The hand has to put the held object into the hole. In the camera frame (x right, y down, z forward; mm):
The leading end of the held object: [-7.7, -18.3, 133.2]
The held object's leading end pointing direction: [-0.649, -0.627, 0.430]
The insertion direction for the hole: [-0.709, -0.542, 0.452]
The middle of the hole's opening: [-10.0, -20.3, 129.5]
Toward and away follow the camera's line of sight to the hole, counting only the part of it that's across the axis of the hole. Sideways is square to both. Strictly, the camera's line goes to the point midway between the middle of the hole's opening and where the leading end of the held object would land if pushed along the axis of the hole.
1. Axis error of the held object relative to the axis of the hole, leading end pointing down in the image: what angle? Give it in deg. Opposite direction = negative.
-6
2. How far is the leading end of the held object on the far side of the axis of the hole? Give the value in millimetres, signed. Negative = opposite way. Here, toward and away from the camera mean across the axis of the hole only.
+4.6
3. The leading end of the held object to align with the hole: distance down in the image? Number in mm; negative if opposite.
-0.6
